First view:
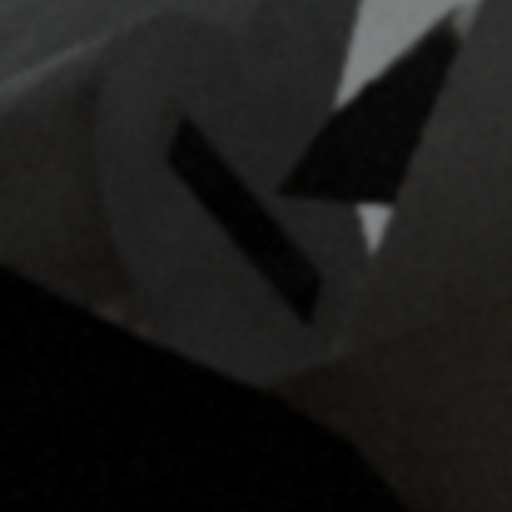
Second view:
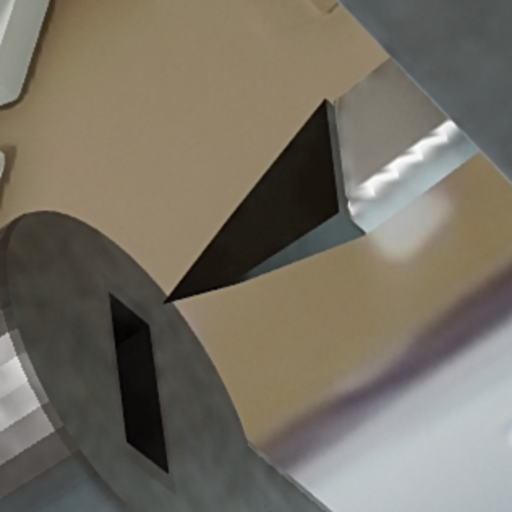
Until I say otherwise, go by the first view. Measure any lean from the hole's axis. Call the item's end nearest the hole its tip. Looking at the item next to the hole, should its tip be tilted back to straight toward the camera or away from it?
Its tip should be tilted back toward the camera.

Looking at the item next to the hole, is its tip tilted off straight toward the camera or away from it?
Its tip is tilted off away from the camera.

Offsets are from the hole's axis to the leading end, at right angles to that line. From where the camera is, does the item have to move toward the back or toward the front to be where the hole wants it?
back

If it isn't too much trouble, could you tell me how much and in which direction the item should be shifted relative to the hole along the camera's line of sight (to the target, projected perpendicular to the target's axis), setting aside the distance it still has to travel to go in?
3.6 mm away from the camera

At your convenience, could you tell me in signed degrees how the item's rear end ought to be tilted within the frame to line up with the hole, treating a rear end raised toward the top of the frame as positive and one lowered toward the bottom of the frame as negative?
+3°

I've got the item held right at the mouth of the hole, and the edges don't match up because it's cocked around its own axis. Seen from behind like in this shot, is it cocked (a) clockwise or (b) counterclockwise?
a

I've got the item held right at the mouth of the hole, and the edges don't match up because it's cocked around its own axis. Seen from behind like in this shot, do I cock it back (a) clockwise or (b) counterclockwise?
b
